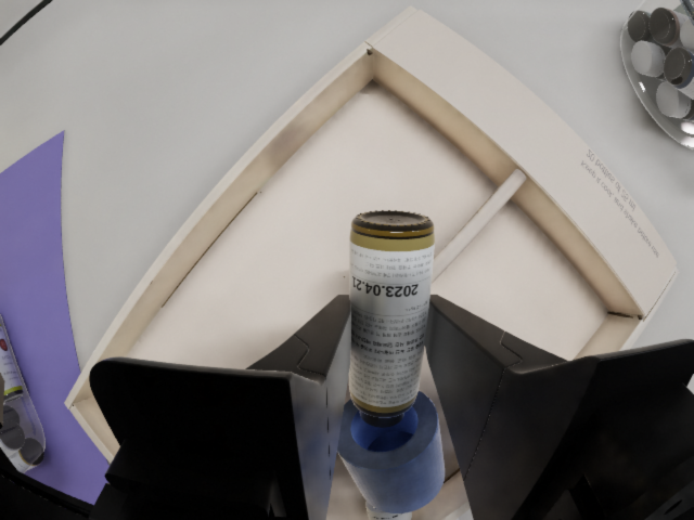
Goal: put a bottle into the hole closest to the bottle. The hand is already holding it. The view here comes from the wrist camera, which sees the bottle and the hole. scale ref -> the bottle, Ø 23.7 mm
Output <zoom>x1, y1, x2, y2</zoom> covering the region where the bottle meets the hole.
<zoom>170, 150, 520, 500</zoom>
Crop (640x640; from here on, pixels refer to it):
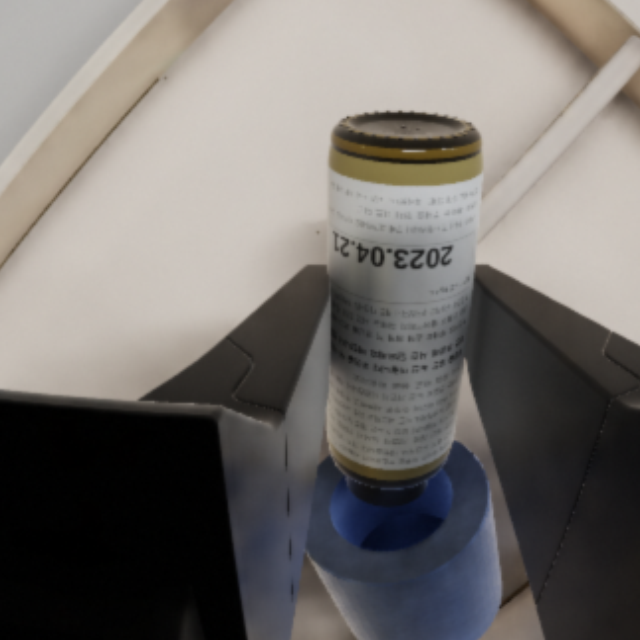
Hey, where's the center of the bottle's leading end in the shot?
(386, 478)
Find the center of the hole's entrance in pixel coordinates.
(390, 499)
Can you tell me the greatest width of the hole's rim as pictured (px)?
125
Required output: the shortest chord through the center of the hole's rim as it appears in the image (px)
96
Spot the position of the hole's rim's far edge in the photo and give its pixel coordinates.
(376, 455)
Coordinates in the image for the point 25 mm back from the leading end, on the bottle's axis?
(394, 376)
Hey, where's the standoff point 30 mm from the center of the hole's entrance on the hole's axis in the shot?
(357, 399)
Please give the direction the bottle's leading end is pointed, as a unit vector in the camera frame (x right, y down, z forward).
[0.00, 0.95, 0.32]
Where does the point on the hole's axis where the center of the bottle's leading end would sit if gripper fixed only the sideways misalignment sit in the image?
(387, 489)
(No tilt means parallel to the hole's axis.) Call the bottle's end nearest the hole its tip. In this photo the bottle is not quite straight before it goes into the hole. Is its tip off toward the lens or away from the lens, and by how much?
Toward the lens, 6°
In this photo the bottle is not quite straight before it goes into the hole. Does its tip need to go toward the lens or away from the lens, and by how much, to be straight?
Away from the lens, 6°
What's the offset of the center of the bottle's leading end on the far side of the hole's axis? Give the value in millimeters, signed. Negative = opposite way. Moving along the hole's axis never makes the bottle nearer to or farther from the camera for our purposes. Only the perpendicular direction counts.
+2.6
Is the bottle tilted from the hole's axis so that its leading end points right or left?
left
